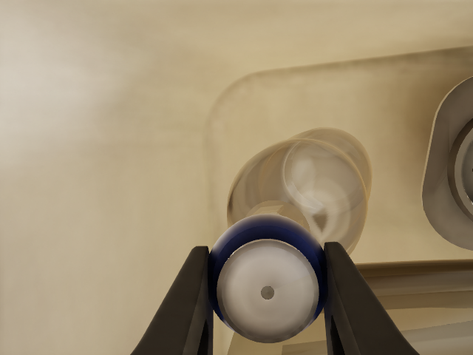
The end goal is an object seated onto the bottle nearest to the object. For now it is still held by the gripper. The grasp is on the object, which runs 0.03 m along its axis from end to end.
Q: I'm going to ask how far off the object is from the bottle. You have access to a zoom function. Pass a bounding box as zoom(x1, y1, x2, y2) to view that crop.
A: zoom(150, 85, 420, 355)
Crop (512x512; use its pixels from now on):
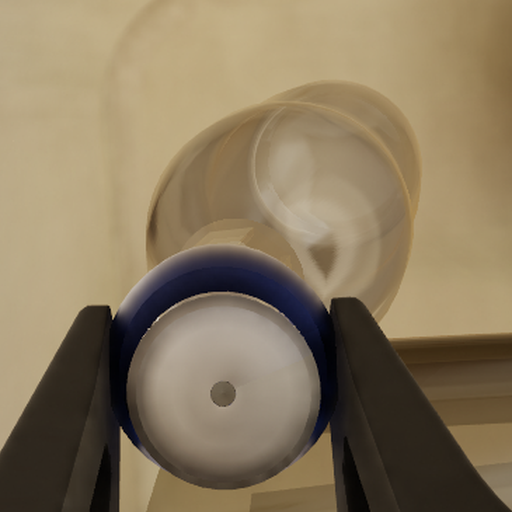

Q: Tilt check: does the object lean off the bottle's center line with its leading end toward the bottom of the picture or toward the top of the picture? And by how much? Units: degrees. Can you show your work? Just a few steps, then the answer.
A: Leading end at (221, 350)
30 mm back along its center line: (223, 393)
If it were straight, that would be at (157, 444)
The difference has a component of 52.9 px toward the top of the picture
At about 10.13 px/mm, that's 52.9 / 10.13 = 5.2 mm
Its rear end leans asin(5.2 / 30) = 10° that way, so its leading end points toward the bottom of the picture
Final answer: Down, 10°

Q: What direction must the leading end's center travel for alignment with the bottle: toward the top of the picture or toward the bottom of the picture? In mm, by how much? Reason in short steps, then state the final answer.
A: Leading end at (221, 350), bottle at (225, 299)
Gap along the axis ≈ 45.2 mm
Pushed straight on, it lands at (277, 269)
Its miss has a component of 33.9 px toward the top of the picture
Scale that way ≈ 5.78 px/mm
Offset = 33.9 / 5.78 = 5.9 mm
Final answer: Down, 5.9 mm
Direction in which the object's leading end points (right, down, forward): [0.05, 0.04, 1.00]
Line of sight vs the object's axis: 8°
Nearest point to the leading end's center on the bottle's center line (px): (154, 389)
